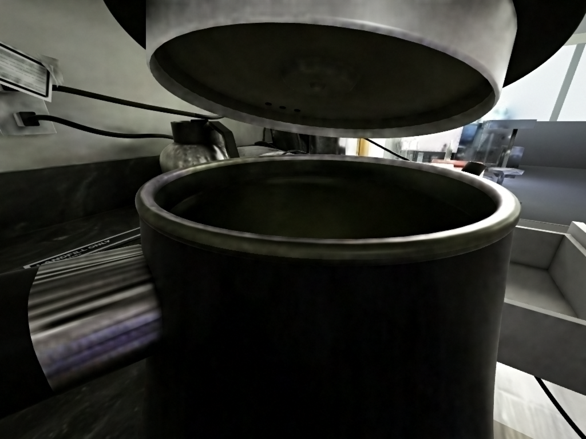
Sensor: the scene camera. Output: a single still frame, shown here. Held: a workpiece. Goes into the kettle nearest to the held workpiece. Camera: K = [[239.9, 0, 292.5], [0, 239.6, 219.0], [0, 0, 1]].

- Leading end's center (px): (314, 111)
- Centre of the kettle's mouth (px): (315, 173)
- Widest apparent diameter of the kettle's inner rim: 343 px
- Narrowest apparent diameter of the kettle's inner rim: 81 px
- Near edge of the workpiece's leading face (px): (322, 21)
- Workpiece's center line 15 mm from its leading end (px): (323, 42)
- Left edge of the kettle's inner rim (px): (176, 170)
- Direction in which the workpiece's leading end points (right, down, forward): [-0.12, 0.98, 0.19]
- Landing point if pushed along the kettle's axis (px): (312, 172)
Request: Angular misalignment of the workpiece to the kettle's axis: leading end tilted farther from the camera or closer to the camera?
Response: Closer
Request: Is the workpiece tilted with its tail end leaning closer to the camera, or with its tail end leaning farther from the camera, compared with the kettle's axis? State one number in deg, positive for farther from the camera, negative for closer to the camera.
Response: 12
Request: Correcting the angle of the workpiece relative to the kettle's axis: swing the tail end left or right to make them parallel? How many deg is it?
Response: 6° left
